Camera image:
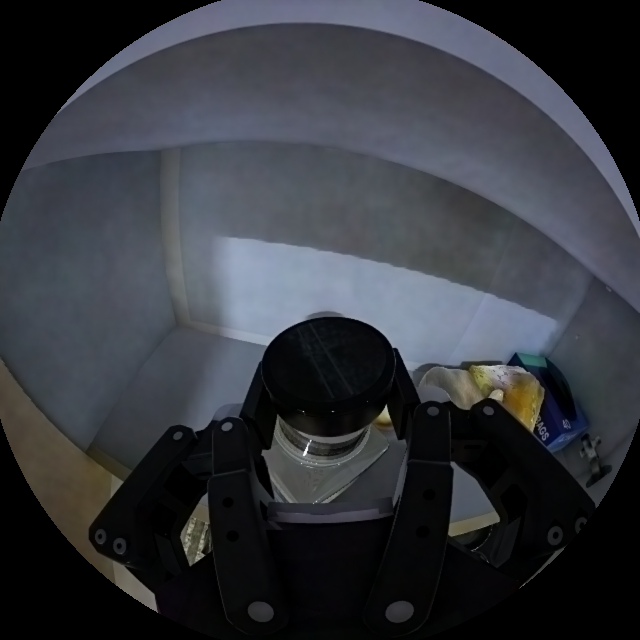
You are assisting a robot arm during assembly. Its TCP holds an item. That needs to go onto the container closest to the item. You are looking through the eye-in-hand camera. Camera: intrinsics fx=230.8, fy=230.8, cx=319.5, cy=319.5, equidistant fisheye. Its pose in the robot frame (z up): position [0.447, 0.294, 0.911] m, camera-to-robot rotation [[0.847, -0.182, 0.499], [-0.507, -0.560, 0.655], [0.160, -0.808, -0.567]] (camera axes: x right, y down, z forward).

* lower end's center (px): [329, 384]
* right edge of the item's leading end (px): [389, 392]
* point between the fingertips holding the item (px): [329, 367]
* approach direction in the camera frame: [-0.16, 0.81, 0.57]
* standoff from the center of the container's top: 13.6 mm
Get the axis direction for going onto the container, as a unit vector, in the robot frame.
[0.00, 0.00, -1.00]
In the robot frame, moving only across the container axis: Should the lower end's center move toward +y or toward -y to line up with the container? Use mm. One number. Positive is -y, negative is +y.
1.2
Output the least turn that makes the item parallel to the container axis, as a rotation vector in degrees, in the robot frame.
[7, 12, 0]
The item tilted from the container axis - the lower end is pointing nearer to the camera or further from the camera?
further
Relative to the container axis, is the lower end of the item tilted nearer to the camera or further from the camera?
further
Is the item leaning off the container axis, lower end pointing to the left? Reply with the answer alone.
no
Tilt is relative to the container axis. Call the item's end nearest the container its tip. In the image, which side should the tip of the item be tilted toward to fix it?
Left
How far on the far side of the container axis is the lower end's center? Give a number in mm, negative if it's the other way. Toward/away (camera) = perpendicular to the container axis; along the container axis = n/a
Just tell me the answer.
0.3
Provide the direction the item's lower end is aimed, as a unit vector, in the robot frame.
[0.21, -0.12, -0.97]
